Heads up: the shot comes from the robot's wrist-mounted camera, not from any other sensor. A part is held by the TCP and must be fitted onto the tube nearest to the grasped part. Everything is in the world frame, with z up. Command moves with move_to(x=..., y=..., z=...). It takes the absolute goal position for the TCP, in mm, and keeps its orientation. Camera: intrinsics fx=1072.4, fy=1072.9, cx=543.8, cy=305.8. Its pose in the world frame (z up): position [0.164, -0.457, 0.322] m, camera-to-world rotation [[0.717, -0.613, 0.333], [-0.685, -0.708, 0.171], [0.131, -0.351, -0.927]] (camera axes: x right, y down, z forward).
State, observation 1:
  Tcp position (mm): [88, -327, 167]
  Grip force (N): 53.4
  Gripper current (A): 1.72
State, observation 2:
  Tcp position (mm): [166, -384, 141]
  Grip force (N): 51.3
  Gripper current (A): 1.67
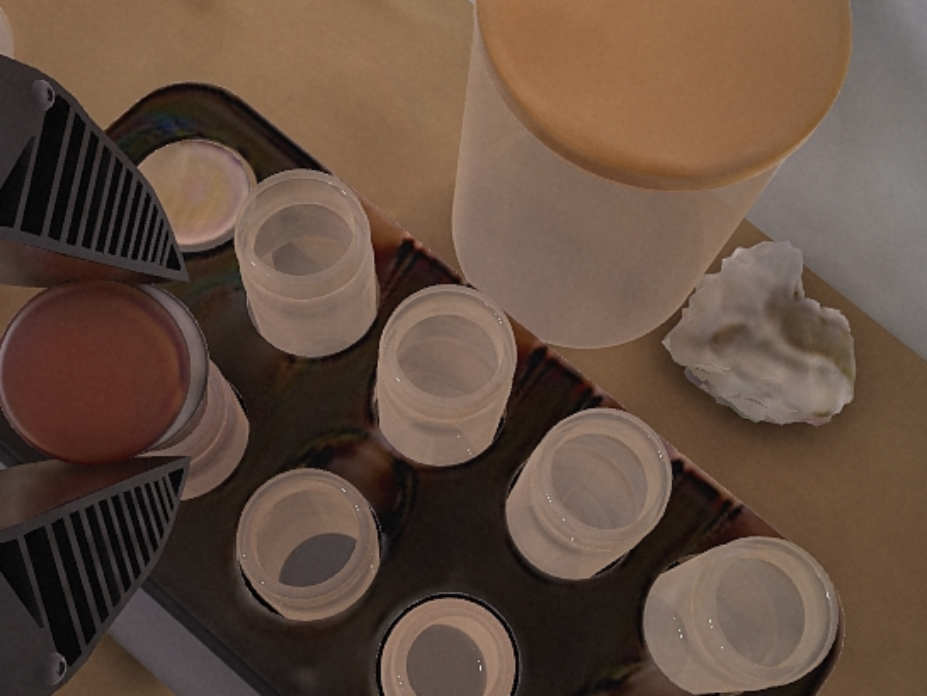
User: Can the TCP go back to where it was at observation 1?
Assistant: move_to(x=88, y=-327, z=167)
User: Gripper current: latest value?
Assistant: 1.67 A
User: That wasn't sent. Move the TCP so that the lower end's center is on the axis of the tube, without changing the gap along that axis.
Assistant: move_to(x=168, y=-381, z=141)
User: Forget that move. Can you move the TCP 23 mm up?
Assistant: move_to(x=166, y=-384, z=164)
